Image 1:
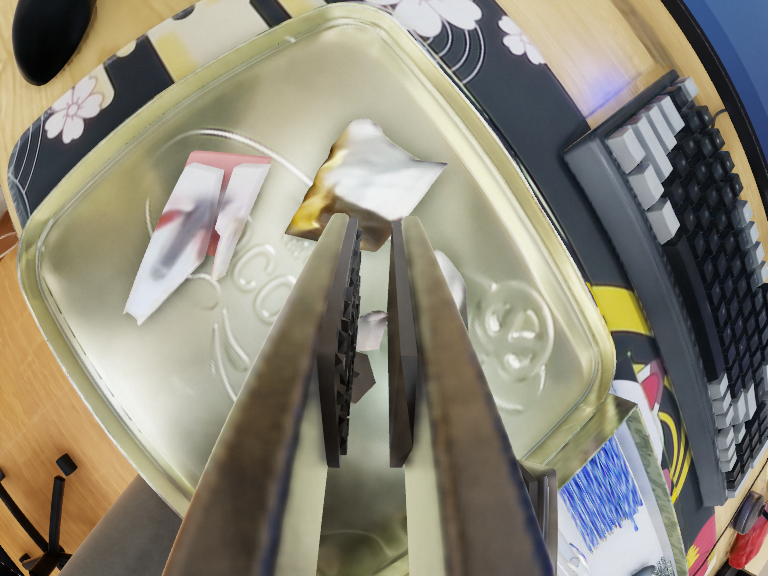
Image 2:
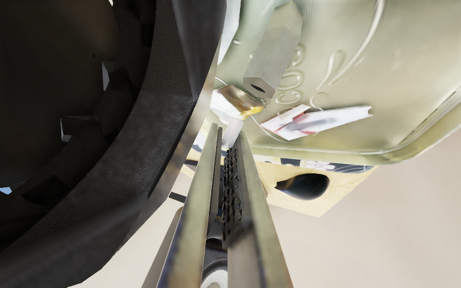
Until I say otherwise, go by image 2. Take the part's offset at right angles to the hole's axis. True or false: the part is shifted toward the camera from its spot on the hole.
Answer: False
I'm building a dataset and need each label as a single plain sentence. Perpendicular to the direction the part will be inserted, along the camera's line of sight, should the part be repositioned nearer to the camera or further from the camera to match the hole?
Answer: It should be repositioned nearer to the camera.
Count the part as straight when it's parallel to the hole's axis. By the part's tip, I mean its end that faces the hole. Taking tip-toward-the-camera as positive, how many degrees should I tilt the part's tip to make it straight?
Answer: -14 degrees
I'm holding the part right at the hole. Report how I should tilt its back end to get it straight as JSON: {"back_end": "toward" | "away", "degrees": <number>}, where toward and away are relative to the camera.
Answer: {"back_end": "toward", "degrees": 14}
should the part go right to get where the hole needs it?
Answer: yes
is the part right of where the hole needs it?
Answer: no
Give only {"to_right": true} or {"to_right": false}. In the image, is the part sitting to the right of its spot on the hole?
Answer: {"to_right": false}
